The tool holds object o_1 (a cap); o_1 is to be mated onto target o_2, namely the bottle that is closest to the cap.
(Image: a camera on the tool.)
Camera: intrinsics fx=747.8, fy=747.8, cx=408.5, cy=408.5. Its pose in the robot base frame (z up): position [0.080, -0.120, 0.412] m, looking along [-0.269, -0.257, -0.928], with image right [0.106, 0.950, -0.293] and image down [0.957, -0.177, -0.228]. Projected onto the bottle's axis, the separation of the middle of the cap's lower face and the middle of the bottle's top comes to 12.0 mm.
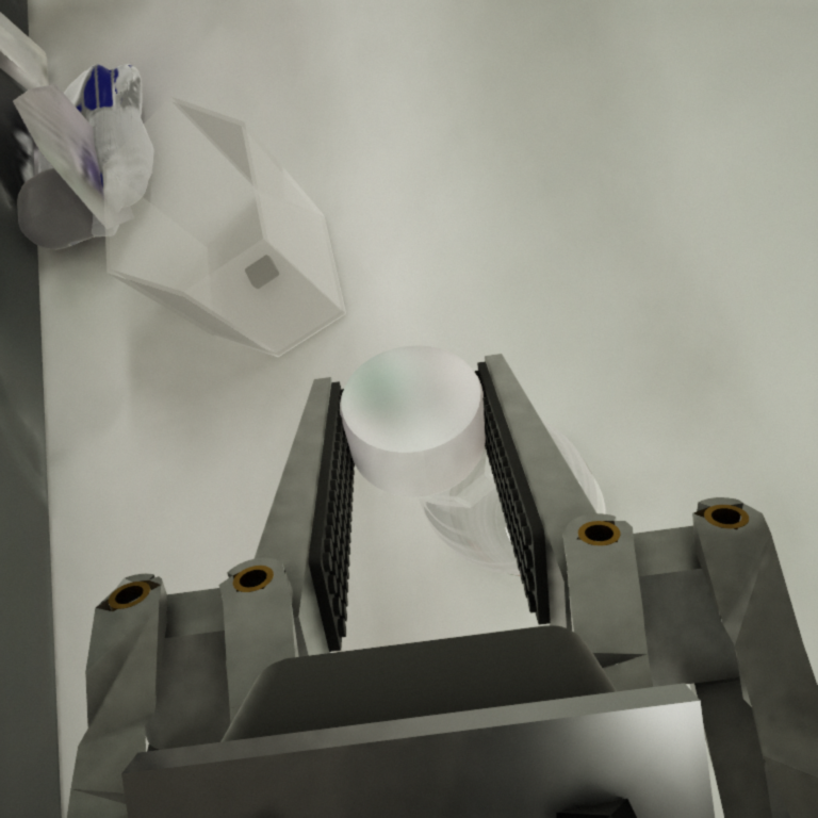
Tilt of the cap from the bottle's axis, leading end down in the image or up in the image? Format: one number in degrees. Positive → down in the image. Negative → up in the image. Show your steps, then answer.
Leading end at [418, 444]
10 mm back along its center line: [414, 418]
If it were straight, that would be at [406, 436]
The difference has a component of 18.0 px up in the image
At about 4.12 px/mm, that's 18.0 / 4.12 = 4.4 mm
Its rear end leans asin(4.4 / 10) = 26° that way, so its leading end points down in the image
=> 26

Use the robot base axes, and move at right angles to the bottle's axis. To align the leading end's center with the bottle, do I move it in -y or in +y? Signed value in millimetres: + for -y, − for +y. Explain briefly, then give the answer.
Move right ≈ 3.2 mm, along [0.11, 0.99, 0.00]
Move down in the image ≈ -0.2 mm, along [0.99, -0.11, 0.00]
y: 3.2 × 0.99 + -0.2 × -0.11 = 3.2 mm
=> -3.2

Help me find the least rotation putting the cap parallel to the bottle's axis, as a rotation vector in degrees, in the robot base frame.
[13, 25, 0]

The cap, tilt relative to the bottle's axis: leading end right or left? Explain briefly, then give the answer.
Leading end at [418, 444]
10 mm back along its center line: [414, 418]
If it were straight, that would be at [406, 436]
The difference has a component of 6.6 px right
At about 4.05 px/mm, that's 6.6 / 4.05 = 1.6 mm
Its rear end leans asin(1.6 / 10) = 9° that way, so its leading end points left
=> left

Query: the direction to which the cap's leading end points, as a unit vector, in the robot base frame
[0.42, -0.21, -0.88]

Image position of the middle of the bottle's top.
[442, 451]

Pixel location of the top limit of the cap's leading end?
[420, 394]

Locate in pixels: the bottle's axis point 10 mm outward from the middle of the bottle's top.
[432, 444]

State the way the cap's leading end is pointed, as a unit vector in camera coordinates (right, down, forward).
[0.10, 0.64, 0.76]

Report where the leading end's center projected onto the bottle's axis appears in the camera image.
[430, 442]

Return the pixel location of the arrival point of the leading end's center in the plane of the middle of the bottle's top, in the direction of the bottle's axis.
[431, 452]
